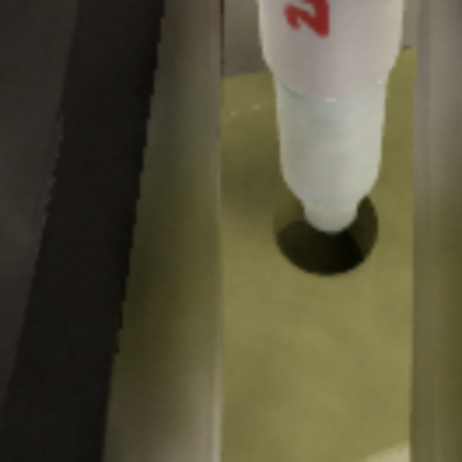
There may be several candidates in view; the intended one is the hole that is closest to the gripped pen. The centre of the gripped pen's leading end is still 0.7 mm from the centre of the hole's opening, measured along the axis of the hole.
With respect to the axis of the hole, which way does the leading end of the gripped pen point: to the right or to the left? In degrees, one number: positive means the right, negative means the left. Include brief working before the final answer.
Leading end at (330, 226)
30 mm back along its center line: (331, 61)
If it were straight, that would be at (367, 96)
The difference has a component of 44.4 px to the left
At about 13.73 px/mm, that's 44.4 / 13.73 = 3.2 mm
Its back end leans asin(3.2 / 30) = 6° that way, so its leading end points to the right
Final answer: +6
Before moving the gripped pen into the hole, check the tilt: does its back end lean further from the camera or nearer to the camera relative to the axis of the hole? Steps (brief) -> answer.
If it were straight, the gripped pen would be seen about 19° from end-on
It's seen about 24° from end-on
Its back end leans 24 - 19 = 5° further from the camera, so its leading end points nearer to the camera
Final answer: further
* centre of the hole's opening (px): (325, 224)
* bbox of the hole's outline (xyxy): [272, 174, 378, 275]
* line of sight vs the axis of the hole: 19°
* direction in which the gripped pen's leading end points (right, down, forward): [0.03, 0.45, 0.89]
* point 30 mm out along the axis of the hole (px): (360, 95)
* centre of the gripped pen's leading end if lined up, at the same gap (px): (326, 222)
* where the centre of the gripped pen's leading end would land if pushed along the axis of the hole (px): (329, 229)
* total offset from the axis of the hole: 0.6 mm
